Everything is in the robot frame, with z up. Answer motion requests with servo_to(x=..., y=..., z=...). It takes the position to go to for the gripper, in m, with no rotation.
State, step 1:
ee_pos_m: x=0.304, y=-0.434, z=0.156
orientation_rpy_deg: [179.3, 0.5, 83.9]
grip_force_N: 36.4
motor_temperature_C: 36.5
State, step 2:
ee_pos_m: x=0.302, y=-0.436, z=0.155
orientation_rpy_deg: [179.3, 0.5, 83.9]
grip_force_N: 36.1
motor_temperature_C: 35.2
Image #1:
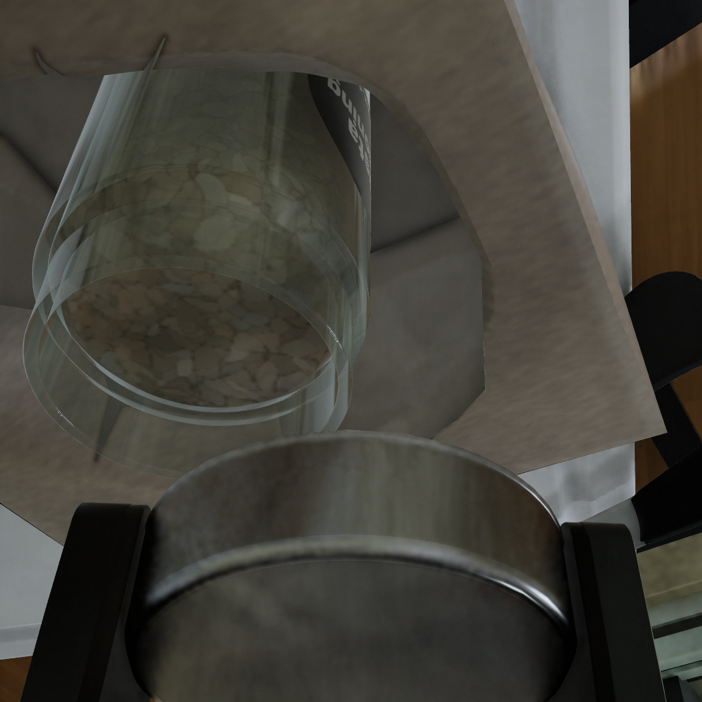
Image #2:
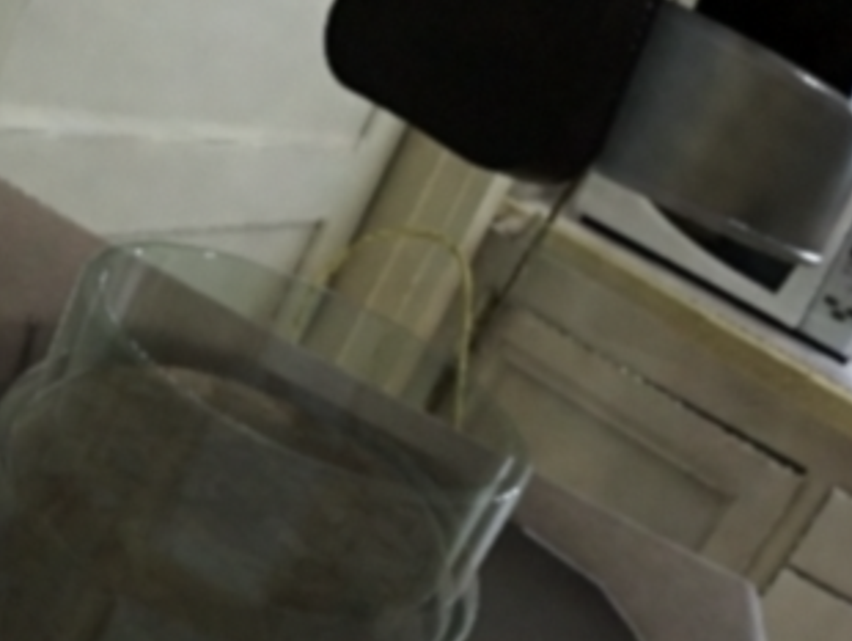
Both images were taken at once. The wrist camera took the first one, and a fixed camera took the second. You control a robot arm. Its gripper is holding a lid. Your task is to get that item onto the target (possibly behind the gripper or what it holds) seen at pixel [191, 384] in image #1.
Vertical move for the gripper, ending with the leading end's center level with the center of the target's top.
servo_to(x=0.302, y=-0.436, z=0.132)
